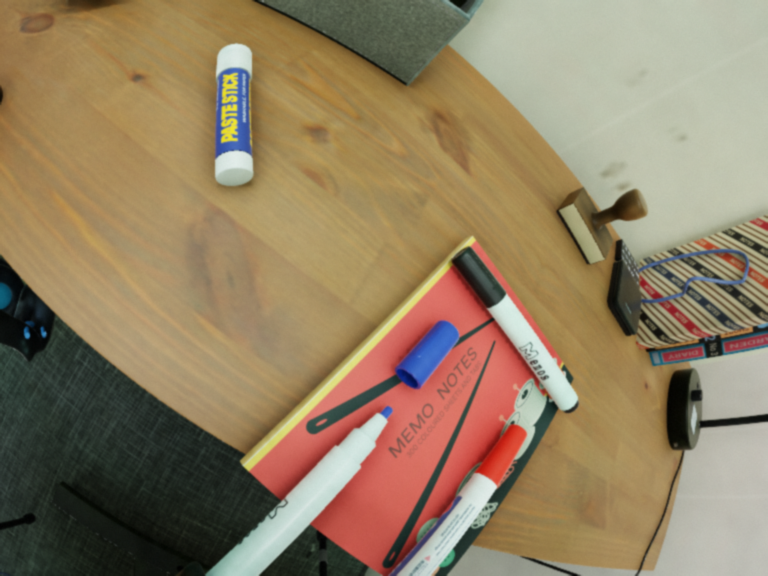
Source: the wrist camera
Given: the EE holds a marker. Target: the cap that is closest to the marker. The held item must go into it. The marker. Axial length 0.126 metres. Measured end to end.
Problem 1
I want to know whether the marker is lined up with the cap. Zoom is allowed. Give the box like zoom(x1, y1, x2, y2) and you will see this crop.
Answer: zoom(330, 330, 450, 450)
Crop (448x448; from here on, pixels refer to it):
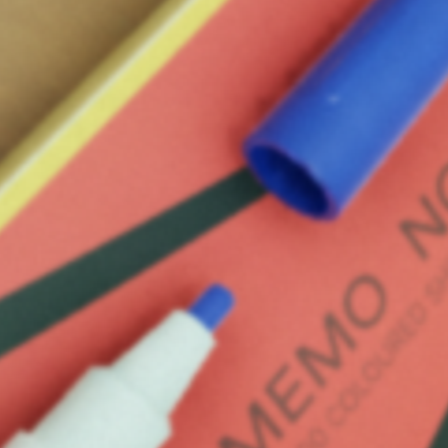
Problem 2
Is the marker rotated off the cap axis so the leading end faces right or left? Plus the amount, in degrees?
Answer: 1° left
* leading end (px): [226, 290]
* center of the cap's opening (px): [288, 180]
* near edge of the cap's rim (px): [301, 165]
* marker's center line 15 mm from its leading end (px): [146, 382]
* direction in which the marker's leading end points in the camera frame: [0.62, -0.59, 0.51]
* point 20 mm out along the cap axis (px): [184, 297]
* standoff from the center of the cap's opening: 16 mm
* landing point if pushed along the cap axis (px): [304, 200]
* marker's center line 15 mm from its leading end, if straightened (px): [144, 381]
